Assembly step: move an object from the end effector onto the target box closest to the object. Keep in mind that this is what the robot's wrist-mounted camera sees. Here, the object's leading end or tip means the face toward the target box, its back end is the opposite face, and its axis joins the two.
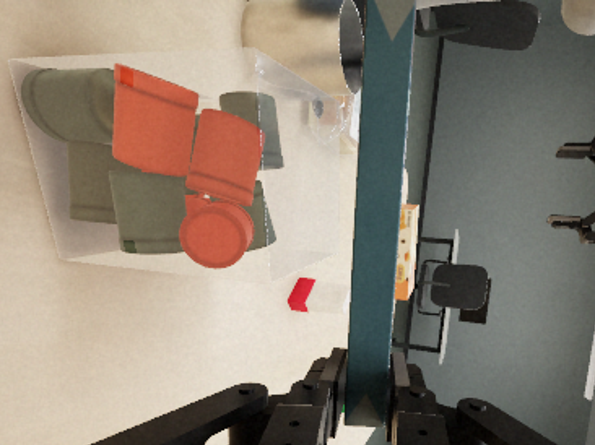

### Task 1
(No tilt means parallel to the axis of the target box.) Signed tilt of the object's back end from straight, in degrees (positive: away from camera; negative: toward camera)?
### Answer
+12°
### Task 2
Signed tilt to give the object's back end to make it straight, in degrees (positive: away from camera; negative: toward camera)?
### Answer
-12°
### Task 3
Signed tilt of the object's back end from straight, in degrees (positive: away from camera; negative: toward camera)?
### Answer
+12°
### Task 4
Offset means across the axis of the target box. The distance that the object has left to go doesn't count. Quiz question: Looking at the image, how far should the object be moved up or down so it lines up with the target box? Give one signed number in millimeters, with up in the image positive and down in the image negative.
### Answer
+22.7 mm
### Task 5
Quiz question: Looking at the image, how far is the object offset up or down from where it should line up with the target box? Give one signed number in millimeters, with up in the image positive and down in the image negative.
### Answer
-22.7 mm
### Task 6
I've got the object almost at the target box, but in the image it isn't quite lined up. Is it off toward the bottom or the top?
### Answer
bottom
